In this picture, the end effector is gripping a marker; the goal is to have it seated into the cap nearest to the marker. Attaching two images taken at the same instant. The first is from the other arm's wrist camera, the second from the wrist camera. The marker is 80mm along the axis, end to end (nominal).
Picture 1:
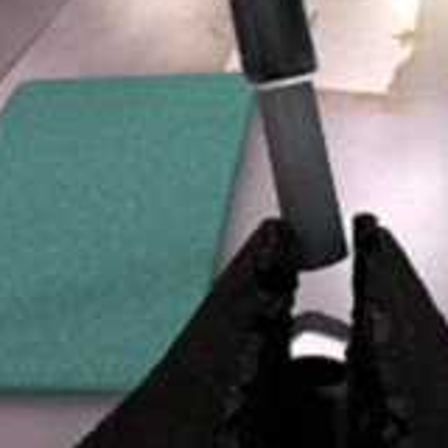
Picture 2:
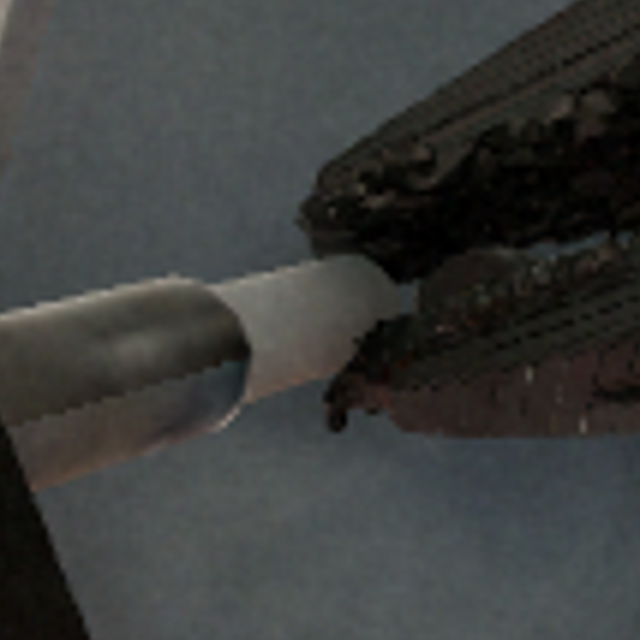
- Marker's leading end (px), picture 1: (320, 261)
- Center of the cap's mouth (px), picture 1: (314, 371)
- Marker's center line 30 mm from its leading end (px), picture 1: (274, 38)
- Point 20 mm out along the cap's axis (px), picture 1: (321, 201)
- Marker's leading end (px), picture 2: (349, 309)
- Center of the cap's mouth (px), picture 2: (471, 310)
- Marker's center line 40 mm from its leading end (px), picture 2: (51, 393)
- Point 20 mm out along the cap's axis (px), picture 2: (331, 276)
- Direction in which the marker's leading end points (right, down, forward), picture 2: [0.62, -0.11, 0.78]
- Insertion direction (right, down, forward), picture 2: [0.69, 0.14, 0.72]
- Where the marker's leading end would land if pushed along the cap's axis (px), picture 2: (430, 327)
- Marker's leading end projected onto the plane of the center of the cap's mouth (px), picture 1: (316, 359)
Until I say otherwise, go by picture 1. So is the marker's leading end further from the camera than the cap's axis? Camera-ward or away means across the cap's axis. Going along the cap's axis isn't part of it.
Yes
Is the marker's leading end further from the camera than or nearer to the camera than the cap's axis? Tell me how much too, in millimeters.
Further, 3.6 mm
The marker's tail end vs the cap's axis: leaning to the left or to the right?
Left
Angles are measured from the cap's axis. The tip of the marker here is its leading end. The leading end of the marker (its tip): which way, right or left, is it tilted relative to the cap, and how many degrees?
Right, 15°
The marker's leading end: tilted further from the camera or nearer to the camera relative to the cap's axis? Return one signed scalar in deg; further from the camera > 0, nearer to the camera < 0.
-1
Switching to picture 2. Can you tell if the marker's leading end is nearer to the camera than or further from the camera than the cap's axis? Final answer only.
Further
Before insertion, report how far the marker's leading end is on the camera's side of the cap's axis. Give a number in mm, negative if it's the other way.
-3.0
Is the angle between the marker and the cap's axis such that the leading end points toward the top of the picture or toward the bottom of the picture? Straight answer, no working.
Up
